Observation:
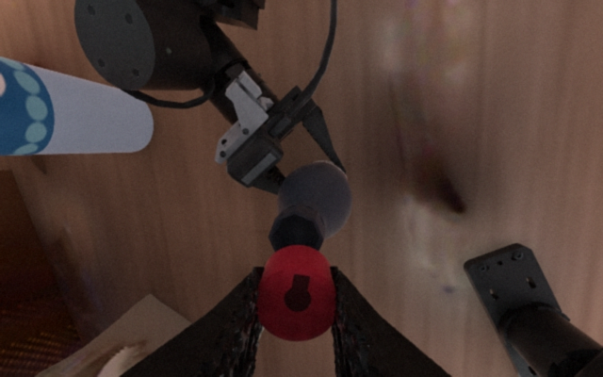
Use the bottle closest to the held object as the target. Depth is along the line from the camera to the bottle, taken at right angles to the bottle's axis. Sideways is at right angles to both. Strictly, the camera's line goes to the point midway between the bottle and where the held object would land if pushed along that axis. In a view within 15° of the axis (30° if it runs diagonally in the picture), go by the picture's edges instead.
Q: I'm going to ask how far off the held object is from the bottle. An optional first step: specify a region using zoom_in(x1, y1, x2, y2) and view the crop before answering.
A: zoom_in(190, 157, 410, 377)
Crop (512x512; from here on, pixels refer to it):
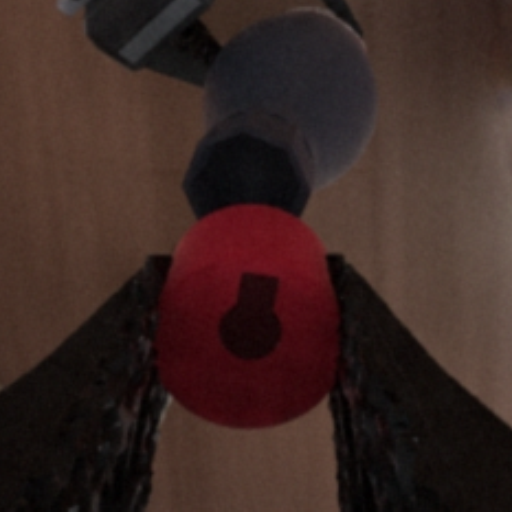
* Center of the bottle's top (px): (244, 189)
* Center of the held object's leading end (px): (251, 278)
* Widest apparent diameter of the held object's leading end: 162 px
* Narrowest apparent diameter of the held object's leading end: 145 px
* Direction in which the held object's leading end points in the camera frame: [0.02, -0.19, 0.98]
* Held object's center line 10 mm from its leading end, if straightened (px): (240, 310)
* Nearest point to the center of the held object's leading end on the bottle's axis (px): (240, 198)
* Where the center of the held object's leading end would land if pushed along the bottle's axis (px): (255, 265)

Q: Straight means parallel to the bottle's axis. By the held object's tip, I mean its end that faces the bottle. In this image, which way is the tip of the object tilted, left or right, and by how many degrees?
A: Left, 9 degrees

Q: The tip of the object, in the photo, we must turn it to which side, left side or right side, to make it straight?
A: right

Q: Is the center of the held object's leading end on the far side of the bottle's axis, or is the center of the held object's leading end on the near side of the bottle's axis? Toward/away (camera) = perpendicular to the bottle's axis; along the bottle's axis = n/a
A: Far side

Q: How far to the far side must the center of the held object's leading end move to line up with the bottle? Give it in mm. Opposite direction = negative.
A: -15
